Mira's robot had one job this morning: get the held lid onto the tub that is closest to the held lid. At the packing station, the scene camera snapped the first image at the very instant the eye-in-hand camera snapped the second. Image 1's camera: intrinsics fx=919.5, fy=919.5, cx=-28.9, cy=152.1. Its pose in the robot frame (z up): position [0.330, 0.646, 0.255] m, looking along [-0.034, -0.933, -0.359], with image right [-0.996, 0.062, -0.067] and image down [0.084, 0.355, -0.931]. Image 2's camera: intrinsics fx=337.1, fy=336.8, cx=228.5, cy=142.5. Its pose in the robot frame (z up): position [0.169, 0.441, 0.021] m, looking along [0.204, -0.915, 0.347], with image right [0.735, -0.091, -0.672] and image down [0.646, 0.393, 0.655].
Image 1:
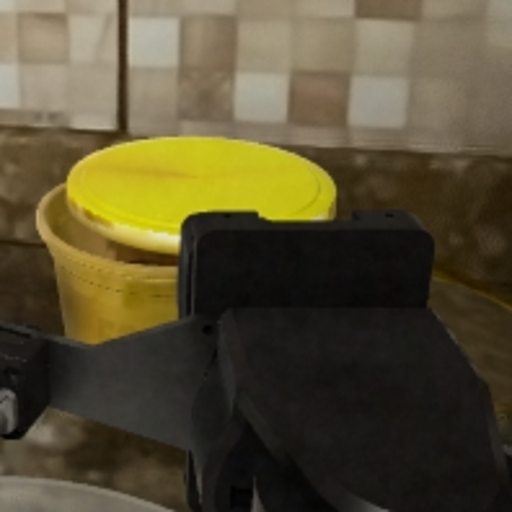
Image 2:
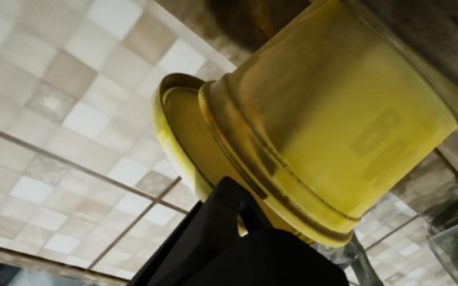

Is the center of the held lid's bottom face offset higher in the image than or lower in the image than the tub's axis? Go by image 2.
higher
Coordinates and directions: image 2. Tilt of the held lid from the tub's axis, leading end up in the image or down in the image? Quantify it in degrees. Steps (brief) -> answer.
Leading end at (247, 150)
10 mm back along its center line: (235, 161)
If it were straight, that would be at (235, 161)
The difference has a component of 0.2 px up in the image
At about 1.79 px/mm, that's 0.2 / 1.79 = 0.1 mm
Its back end leans asin(0.1 / 10) = 1° that way, so its leading end points down in the image
=> 1 degree down
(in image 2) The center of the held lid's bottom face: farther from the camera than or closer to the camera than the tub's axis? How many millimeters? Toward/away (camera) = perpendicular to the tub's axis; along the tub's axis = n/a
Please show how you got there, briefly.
Image 2: leading end at (247, 150), tub at (275, 157)
Image 1: leading end at (196, 198), tub at (160, 210)
Let g be the gap along the axis, d the offset away from image 2's camera, and s the offset downward in image 2
s ≈ -13.6 mm
In image 2 it looks 8.5 mm out along the axis: 0.96 g - 0.28 d - 0.01 s = 8.5
In image 1 it looks 5.8 mm out along the axis: 0.91 g + 0.35 d - 0.23 s = 5.8
Solving: g = 6.2 mm, d = -8.5 mm
=> 8.5 mm closer
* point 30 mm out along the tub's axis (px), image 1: (160, 149)
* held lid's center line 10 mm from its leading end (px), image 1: (197, 177)
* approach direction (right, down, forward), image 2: [0.67, -0.65, -0.35]
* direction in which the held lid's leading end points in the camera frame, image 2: [0.68, -0.64, -0.35]
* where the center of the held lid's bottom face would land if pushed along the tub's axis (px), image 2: (255, 142)
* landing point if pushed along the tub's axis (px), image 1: (196, 210)
